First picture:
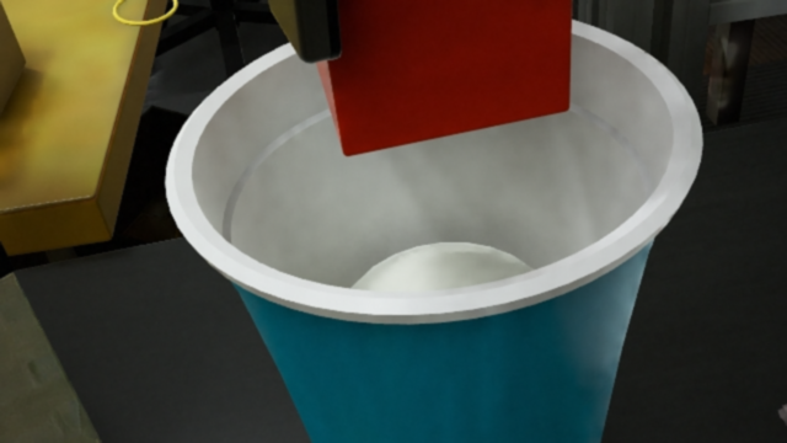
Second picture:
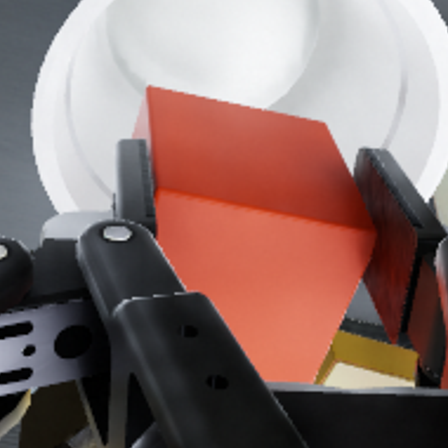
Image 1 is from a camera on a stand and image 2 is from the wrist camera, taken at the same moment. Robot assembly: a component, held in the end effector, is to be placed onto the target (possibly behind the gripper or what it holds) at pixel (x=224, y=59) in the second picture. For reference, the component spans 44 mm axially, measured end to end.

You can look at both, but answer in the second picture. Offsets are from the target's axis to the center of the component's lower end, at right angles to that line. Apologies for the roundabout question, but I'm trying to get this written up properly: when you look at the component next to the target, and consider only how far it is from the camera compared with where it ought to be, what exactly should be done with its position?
Move it closer to the camera

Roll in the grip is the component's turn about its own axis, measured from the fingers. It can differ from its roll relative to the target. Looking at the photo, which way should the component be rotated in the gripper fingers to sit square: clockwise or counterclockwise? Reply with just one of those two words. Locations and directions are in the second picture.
counterclockwise

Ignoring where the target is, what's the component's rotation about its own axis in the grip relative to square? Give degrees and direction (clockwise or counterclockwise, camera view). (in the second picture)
11° clockwise

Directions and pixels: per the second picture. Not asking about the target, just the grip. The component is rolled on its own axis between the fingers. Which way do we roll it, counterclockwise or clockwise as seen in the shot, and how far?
Counterclockwise, 11°

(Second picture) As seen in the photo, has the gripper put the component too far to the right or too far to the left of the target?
It has put it too far to the left.

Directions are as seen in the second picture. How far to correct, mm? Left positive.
-11.5 mm
